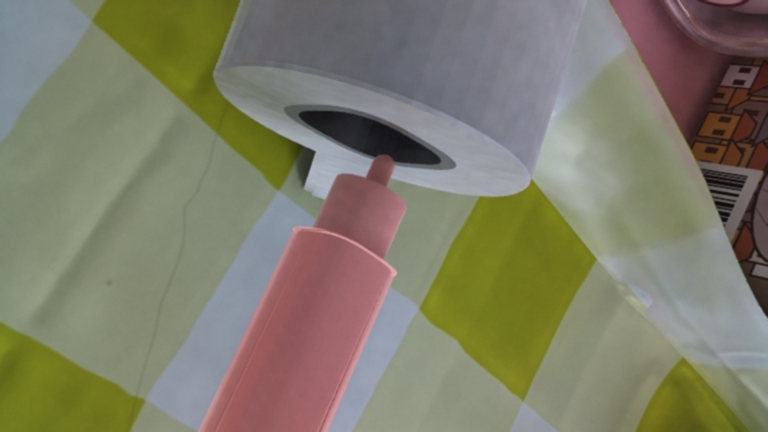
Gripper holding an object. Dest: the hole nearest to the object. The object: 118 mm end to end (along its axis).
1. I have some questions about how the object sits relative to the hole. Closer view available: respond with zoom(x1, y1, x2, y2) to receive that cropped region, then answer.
zoom(140, 2, 570, 432)
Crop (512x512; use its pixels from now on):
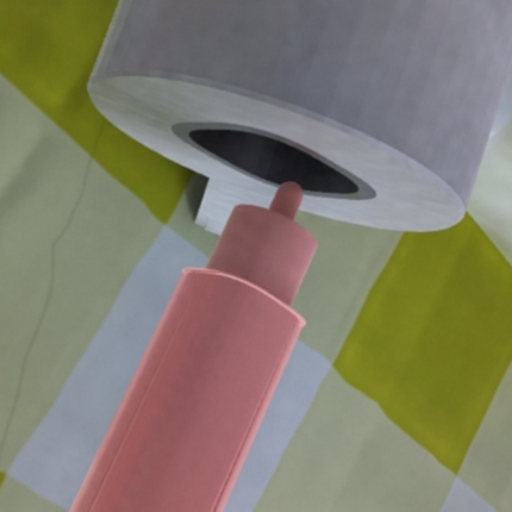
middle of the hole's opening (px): (273, 162)
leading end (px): (295, 183)
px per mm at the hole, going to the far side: 1.9
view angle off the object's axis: 69.5°
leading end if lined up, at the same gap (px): (270, 171)
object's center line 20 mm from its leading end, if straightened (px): (243, 335)
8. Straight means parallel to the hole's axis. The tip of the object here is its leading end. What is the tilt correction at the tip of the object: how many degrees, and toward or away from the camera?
8.0° toward the camera
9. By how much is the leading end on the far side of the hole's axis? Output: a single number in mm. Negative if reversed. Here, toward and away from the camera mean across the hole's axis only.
1.9
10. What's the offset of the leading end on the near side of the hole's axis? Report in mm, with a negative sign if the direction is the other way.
-1.9
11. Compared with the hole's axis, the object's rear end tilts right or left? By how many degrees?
5.3° left
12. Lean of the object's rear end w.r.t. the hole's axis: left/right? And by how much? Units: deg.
5.3° left
